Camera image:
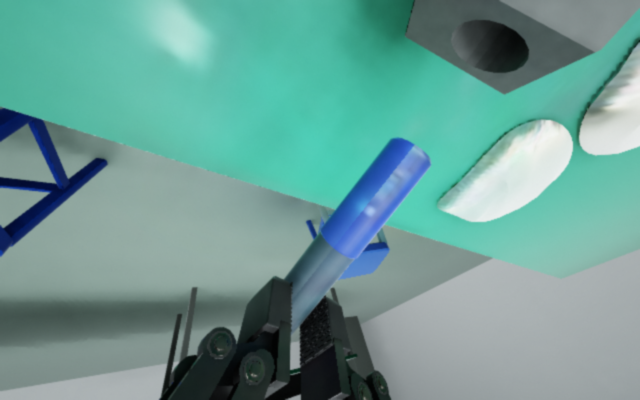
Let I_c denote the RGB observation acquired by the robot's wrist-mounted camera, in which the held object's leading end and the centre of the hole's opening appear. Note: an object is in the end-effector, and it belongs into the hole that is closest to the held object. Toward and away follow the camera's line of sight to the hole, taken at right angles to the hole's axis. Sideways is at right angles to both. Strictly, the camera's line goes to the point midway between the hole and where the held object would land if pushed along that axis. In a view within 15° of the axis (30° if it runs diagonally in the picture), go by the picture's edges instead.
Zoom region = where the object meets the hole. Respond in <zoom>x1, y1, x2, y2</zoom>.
<zoom>230, 0, 610, 380</zoom>
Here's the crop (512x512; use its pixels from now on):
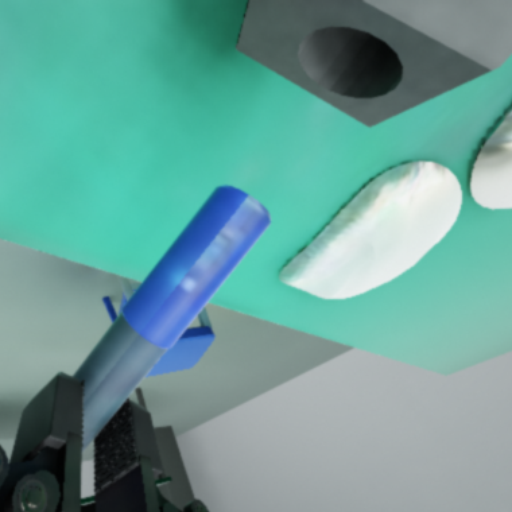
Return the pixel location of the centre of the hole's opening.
(345, 66)
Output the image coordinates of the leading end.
(244, 202)
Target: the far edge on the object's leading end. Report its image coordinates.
(240, 208)
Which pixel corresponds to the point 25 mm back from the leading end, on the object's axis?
(184, 278)
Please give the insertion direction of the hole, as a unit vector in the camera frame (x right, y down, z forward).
[0.52, -0.80, -0.31]
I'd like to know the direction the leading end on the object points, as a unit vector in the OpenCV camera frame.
[0.58, -0.79, -0.18]
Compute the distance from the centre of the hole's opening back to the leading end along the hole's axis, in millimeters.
32
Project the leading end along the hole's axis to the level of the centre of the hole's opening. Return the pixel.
(338, 78)
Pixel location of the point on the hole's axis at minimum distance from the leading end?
(244, 199)
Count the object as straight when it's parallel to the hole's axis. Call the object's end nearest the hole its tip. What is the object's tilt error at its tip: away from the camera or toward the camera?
The tip is off by 8.2° away from the camera.
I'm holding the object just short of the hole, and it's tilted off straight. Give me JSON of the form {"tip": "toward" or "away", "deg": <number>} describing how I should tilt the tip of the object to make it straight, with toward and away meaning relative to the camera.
{"tip": "toward", "deg": 8.2}
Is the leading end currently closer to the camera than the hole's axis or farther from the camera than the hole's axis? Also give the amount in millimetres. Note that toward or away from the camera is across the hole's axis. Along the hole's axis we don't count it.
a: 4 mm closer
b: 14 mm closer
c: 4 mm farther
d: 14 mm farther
c
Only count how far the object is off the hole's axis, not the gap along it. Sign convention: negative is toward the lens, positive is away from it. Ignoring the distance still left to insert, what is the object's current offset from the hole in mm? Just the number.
4
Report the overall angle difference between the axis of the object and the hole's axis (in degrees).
8.3
